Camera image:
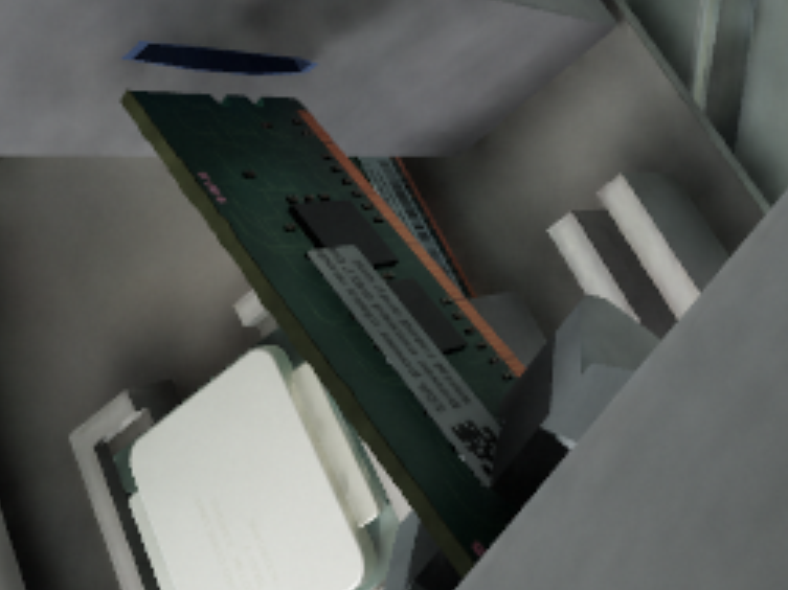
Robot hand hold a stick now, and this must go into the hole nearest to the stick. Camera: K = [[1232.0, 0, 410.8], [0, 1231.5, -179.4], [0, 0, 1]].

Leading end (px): [216, 98]
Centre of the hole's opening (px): [228, 61]
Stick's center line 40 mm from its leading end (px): [423, 363]
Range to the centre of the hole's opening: 15.7 cm
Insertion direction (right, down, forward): [-0.48, -0.72, 0.50]
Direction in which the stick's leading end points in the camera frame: [-0.62, -0.55, 0.56]
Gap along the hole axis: 0.40 cm
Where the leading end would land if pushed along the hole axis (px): [202, 71]
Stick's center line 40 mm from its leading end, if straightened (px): [370, 416]
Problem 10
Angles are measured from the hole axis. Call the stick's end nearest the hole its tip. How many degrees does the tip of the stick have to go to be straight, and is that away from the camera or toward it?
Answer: 8°, toward the camera
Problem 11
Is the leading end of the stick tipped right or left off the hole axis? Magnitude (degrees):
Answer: Left, 10°
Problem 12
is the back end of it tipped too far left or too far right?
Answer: right
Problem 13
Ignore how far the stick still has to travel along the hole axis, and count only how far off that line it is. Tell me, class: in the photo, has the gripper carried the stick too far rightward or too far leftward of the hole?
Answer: It has carried it too far leftward.
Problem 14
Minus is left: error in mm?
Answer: -3.3 mm
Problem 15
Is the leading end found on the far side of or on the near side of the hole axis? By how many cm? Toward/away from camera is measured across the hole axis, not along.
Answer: Near side, 0.11 cm
